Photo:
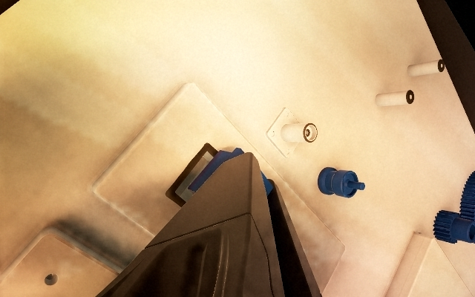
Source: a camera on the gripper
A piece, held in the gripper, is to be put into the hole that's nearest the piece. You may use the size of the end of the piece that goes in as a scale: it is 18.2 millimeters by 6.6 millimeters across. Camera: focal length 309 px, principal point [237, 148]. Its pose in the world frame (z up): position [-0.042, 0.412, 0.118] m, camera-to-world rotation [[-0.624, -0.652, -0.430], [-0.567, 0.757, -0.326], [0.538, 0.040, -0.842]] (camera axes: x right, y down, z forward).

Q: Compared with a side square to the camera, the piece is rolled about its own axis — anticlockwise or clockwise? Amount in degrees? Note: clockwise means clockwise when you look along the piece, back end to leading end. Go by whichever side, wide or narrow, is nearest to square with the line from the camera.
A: Clockwise, 25°
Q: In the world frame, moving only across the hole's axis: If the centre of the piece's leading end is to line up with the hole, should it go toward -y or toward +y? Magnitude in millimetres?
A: +y, 2 mm
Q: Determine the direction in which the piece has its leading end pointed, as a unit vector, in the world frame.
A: [0.13, 0.01, -0.99]
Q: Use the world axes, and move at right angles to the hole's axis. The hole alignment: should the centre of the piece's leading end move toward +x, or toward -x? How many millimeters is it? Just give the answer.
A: +x, 1 mm
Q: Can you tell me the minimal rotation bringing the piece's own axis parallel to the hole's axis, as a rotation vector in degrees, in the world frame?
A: [0, 7, 0]
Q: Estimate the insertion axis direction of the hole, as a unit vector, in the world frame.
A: [0.00, 0.00, -1.00]
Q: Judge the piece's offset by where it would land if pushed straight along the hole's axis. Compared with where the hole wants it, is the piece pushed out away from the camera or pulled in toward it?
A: Pushed out
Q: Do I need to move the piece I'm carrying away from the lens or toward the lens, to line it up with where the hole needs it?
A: I need to move it toward the lens.
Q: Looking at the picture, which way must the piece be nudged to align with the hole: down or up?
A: Down
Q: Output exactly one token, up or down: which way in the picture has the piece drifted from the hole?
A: up
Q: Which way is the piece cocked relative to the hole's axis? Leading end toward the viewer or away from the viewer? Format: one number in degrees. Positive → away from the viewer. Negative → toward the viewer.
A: -7
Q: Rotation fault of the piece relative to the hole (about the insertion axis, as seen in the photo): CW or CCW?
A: CW
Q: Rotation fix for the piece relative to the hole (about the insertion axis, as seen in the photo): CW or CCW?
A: CCW
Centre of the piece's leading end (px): [209, 174]
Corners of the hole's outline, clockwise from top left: [207, 150], [220, 162], [188, 204], [174, 192]
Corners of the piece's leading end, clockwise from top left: [220, 149], [229, 161], [198, 199], [187, 188]
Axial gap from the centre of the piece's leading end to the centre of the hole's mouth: 5 mm
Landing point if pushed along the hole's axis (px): [203, 173]
